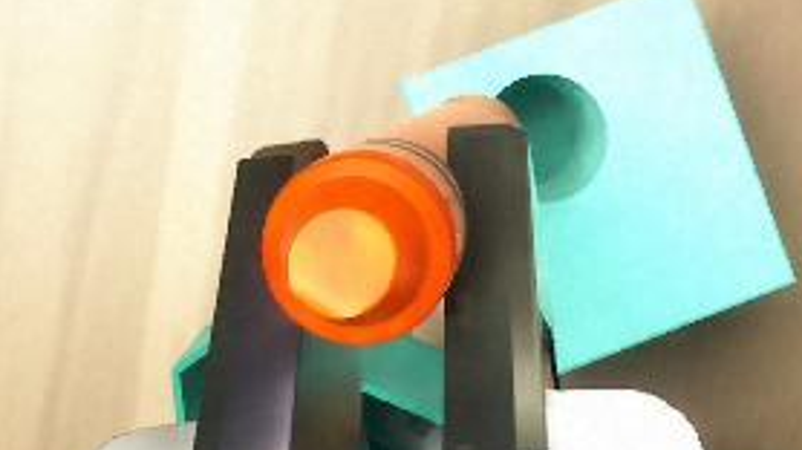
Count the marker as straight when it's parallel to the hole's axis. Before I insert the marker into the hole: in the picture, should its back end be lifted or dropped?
Lifted
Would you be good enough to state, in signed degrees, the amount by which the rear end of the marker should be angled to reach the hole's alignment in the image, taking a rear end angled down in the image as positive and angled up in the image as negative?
-2°
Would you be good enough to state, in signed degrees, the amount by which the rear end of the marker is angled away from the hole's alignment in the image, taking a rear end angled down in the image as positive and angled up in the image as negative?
+2°
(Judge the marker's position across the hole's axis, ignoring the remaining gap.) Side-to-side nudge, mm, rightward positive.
11 mm
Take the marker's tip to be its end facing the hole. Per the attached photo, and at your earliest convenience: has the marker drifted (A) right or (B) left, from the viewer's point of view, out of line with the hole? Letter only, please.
B
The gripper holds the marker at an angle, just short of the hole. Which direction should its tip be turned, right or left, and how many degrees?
Left, 8 degrees
